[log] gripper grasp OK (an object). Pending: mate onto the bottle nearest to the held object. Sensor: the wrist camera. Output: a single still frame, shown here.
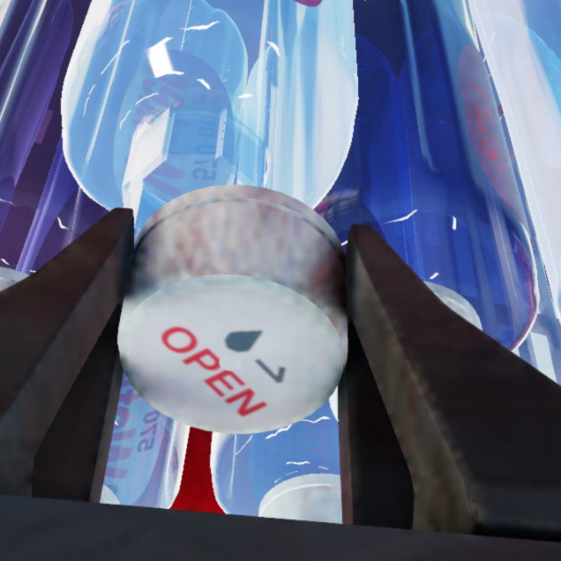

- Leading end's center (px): [238, 270]
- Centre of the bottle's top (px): [192, 213]
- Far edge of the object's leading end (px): [227, 346]
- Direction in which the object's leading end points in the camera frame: [0.11, -0.65, 0.75]
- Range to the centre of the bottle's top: 19.0 cm
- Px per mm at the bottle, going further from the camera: 4.5
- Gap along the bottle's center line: 29.4 mm
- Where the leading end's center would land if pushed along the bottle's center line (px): [246, 161]
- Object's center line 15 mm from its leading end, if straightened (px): [232, 338]

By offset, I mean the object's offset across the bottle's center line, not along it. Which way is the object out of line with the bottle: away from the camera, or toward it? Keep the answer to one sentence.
It is out of line toward the camera.

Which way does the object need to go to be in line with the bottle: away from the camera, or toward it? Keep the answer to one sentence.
It needs to go away from the camera.

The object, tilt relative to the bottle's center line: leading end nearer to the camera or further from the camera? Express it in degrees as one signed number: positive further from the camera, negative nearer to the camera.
-0.9
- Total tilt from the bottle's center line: 0.9°
